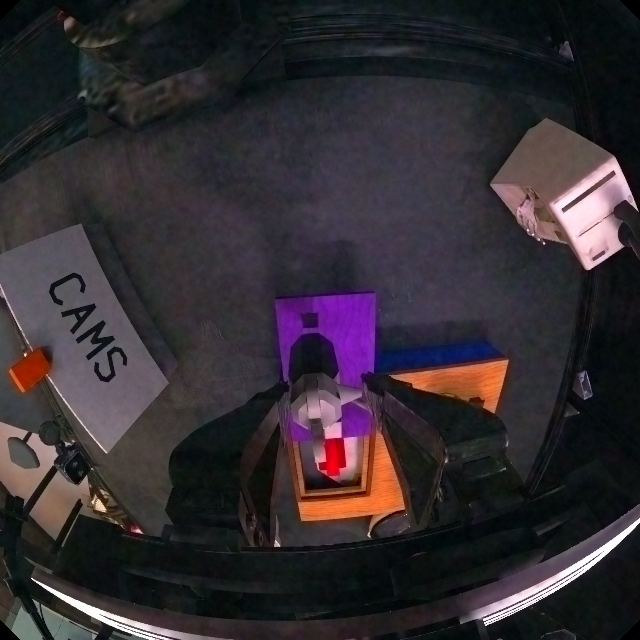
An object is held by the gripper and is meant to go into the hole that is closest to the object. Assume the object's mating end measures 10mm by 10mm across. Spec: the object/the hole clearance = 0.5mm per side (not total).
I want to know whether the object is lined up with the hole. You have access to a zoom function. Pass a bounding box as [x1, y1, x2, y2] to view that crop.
[250, 280, 350, 380]
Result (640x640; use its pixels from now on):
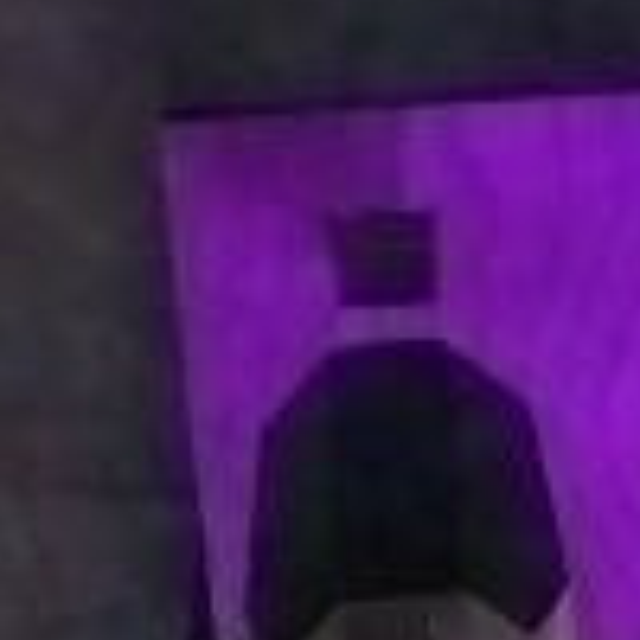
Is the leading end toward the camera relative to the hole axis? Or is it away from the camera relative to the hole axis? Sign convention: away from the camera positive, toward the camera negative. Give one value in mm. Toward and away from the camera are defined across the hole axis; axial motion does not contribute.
6.3
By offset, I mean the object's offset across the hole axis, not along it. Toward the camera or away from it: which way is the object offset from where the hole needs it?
Away
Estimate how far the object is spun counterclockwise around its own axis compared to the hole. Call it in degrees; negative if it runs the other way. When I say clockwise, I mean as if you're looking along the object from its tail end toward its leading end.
2
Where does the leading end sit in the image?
(393, 369)
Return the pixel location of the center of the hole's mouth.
(387, 259)
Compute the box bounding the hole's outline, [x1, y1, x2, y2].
[332, 208, 440, 310]
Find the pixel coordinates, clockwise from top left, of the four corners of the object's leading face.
(351, 337), (427, 330), (434, 399), (359, 406)
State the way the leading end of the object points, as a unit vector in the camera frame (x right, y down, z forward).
[-0.05, -0.34, 0.94]
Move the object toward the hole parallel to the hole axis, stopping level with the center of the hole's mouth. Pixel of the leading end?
(389, 310)
